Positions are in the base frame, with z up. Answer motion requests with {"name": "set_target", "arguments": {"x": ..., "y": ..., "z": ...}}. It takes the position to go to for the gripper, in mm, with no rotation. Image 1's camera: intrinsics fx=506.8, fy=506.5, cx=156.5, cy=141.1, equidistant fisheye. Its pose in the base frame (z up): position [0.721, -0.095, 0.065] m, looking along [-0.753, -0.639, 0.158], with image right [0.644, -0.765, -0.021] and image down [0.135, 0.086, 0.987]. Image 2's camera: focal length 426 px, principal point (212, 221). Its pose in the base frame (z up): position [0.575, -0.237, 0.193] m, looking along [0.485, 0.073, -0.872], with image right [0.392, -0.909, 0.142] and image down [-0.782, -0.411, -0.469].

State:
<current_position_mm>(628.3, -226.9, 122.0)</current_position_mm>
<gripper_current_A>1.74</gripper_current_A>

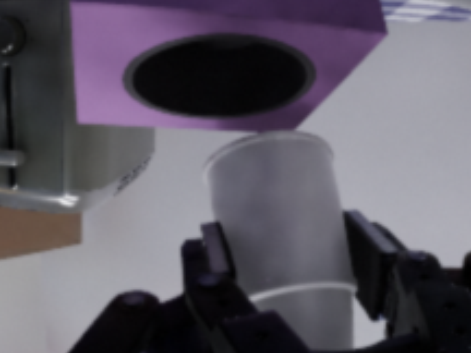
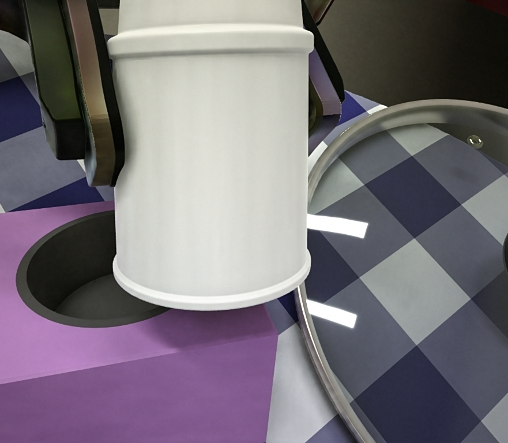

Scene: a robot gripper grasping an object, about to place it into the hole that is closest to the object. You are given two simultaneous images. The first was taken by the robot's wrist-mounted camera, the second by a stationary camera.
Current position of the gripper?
(628.3, -226.9, 122.0)
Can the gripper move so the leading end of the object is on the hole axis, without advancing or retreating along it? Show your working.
Now at (628.3, -226.9, 122.0)
Move by (7.1, 32.5, -14.5)
x: 628.3 + 7.1 = 635.4
y: -226.9 + 32.5 = -194.4
z: 122.0 - 14.5 = 107.5
Answer: {"name": "set_target", "arguments": {"x": 635.4, "y": -194.4, "z": 107.5}}
